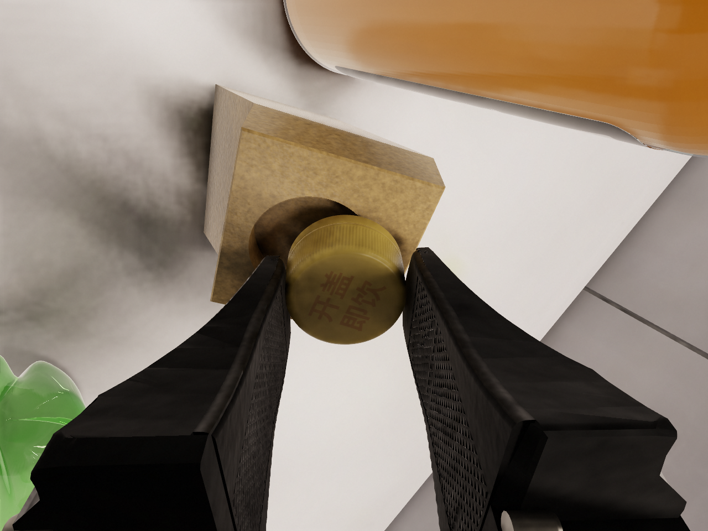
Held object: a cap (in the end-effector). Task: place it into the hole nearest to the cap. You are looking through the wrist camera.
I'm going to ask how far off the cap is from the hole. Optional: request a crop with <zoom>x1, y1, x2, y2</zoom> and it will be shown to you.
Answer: <zoom>210, 40, 590, 420</zoom>
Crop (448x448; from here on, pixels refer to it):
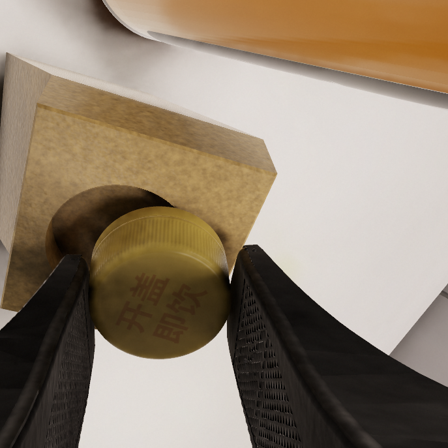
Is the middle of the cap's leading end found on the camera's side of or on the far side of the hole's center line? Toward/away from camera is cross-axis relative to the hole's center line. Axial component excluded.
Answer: Far side
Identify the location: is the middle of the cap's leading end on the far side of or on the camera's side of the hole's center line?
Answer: Far side
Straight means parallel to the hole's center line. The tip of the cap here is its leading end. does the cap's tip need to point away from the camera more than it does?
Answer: no
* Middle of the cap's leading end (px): [158, 265]
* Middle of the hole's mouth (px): [119, 251]
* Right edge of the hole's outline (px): [192, 254]
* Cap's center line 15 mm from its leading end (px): [160, 304]
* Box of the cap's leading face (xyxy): [91, 205, 225, 318]
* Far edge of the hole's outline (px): [118, 307]
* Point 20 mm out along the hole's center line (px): [113, 304]
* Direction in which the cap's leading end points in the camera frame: [-0.03, -0.55, 0.84]
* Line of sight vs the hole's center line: 34°
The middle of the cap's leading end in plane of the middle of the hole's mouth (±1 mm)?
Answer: No
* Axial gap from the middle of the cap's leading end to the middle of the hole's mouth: 3.8 mm
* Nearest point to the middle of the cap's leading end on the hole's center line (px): [118, 260]
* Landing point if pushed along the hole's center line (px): [158, 256]
